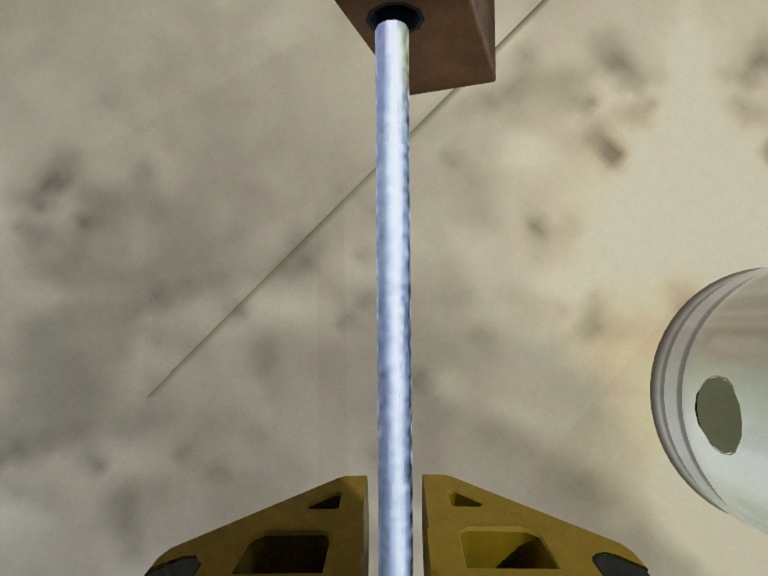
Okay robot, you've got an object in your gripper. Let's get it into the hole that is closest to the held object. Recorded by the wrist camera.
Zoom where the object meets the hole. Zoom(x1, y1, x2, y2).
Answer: zoom(250, 0, 500, 250)
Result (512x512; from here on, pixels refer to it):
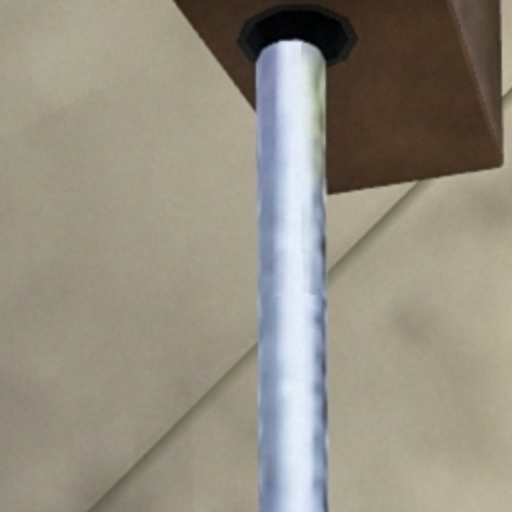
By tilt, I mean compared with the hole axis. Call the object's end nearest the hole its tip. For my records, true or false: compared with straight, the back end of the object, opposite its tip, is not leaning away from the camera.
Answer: False
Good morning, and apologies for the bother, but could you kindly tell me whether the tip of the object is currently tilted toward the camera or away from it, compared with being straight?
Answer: Toward
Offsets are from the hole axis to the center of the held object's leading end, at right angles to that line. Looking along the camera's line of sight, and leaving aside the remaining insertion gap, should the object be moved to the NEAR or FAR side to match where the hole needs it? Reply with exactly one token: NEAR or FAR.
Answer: FAR
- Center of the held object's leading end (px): [290, 56]
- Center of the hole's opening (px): [297, 40]
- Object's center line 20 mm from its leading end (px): [292, 274]
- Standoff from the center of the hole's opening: 2.4 mm
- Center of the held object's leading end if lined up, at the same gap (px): [297, 65]
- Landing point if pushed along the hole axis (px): [290, 30]
